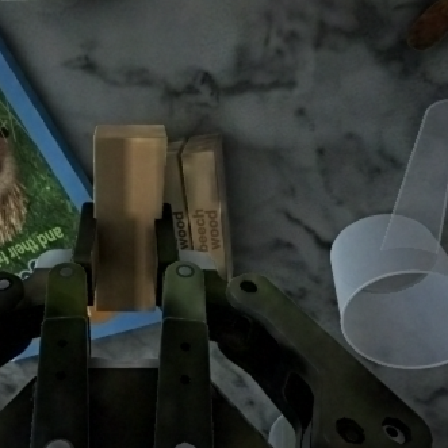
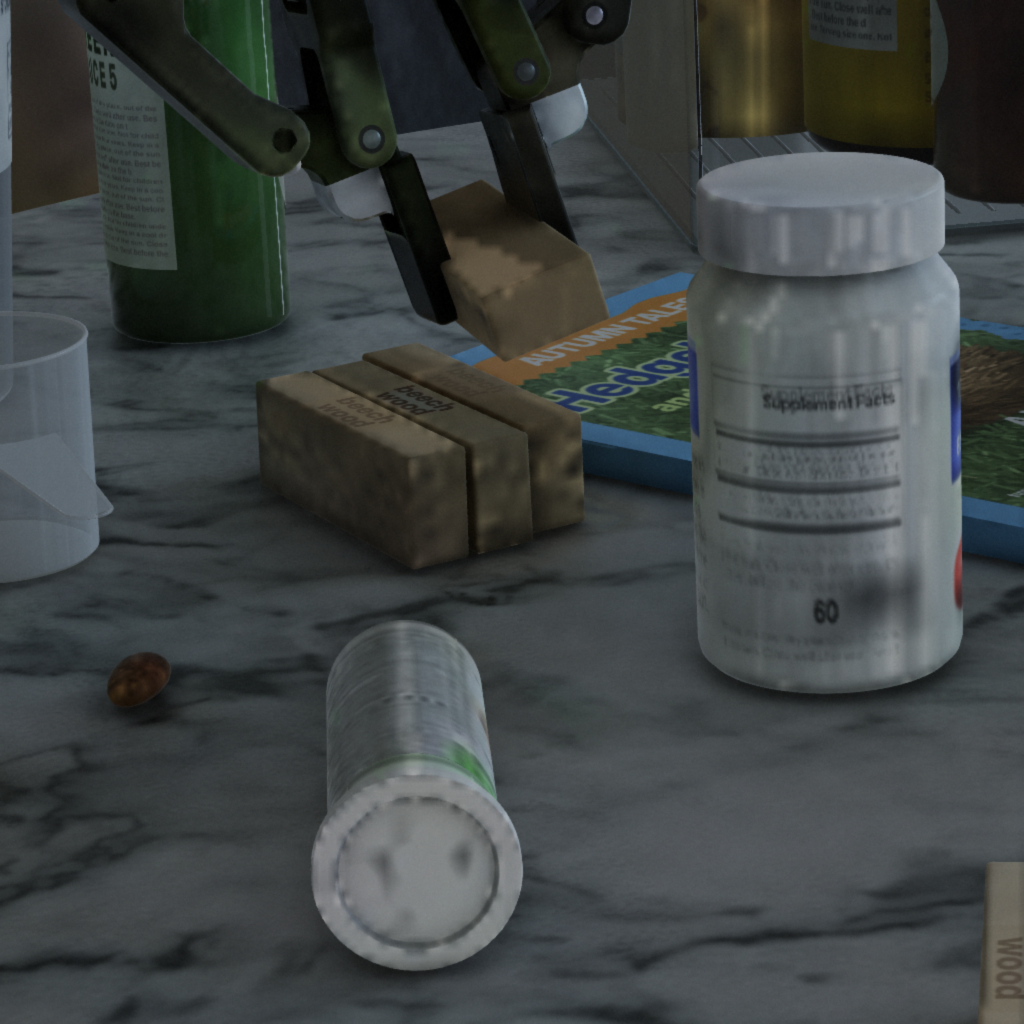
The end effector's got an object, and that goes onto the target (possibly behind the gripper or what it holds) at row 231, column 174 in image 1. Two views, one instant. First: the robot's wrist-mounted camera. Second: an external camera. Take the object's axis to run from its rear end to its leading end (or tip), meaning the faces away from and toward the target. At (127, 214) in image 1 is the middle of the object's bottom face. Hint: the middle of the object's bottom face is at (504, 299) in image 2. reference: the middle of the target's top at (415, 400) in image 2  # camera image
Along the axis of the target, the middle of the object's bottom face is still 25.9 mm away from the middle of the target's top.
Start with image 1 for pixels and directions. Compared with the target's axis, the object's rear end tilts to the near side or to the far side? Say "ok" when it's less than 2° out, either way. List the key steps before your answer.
Leading end at (127, 214)
10 mm back along its center line: (127, 227)
If it were straight, that would be at (120, 226)
The difference has a component of 1.9 px to the near side
At about 2.18 px/mm, that's 1.9 / 2.18 = 0.9 mm
Its rear end leans asin(0.9 / 10) = 5° that way, so its leading end points to the far side
=> Near side

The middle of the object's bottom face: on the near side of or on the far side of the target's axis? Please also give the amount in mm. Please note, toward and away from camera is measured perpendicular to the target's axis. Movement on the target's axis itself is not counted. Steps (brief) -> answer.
Image 1: leading end at (127, 214), target at (174, 231)
Image 2: leading end at (504, 299), target at (415, 400)
Let g be the gap along the axis, d the offset away from image 1's camera, and s the offset to the right in image 1
s ≈ -21.3 mm
In image 1 it looks -0.1 mm out along the axis: 0.51 g + 0.85 d + 0.09 s = -0.1
In image 2 it looks 20.6 mm out along the axis: 0.96 g + 0.28 d + 0.02 s = 20.6
Solving: g = 25.8 mm, d = -13.3 mm
=> 13.3 mm to the near side

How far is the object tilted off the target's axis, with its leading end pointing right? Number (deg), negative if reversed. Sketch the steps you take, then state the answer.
Leading end at (127, 214)
10 mm back along its center line: (127, 227)
If it were straight, that would be at (120, 226)
The difference has a component of 6.3 px right
At about 2.59 px/mm, that's 6.3 / 2.59 = 2.4 mm
Its rear end leans asin(2.4 / 10) = 14° that way, so its leading end points left
=> -14

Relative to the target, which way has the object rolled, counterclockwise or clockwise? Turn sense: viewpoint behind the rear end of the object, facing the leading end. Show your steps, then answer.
Across its leading end, its midline runs from (96, 214) to (158, 215)
Matched to the target, that would run from (97, 220) to (158, 209)
So it's rolled about 13° clockwise
=> Clockwise
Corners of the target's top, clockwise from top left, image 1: (144, 158), (177, 154), (200, 296), (171, 296)
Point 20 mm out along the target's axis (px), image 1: (166, 254)
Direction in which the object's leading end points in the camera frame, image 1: [0.04, -0.47, 0.88]
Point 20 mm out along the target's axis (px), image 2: (410, 313)
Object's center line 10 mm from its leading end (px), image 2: (490, 258)
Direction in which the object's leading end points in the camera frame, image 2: [0.29, 0.88, 0.38]
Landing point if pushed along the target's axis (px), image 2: (510, 413)
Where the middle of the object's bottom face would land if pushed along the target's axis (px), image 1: (142, 189)

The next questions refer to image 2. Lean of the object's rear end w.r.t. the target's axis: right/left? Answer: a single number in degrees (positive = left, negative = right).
14

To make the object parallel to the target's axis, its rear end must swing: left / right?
Right
